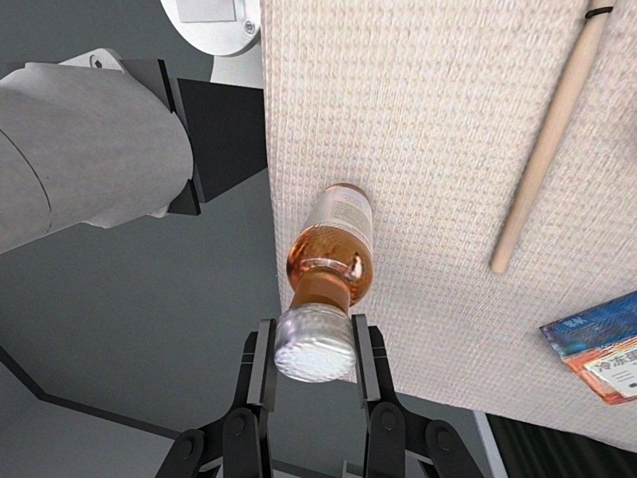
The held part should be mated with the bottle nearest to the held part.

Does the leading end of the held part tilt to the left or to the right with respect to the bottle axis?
Left
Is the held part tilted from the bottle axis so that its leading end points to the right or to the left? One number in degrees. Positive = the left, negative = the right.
13
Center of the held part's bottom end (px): (314, 328)
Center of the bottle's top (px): (317, 317)
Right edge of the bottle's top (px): (347, 326)
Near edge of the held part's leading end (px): (322, 302)
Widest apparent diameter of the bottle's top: 61 px
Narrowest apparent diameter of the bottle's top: 42 px
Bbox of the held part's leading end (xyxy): [276, 302, 352, 350]
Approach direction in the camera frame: [0.21, -0.48, 0.85]
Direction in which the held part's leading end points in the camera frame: [0.00, -0.56, 0.83]
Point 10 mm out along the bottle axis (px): (313, 331)
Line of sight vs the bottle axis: 48 degrees
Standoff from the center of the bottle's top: 7.7 mm
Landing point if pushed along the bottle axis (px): (317, 317)
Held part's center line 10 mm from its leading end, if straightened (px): (310, 344)
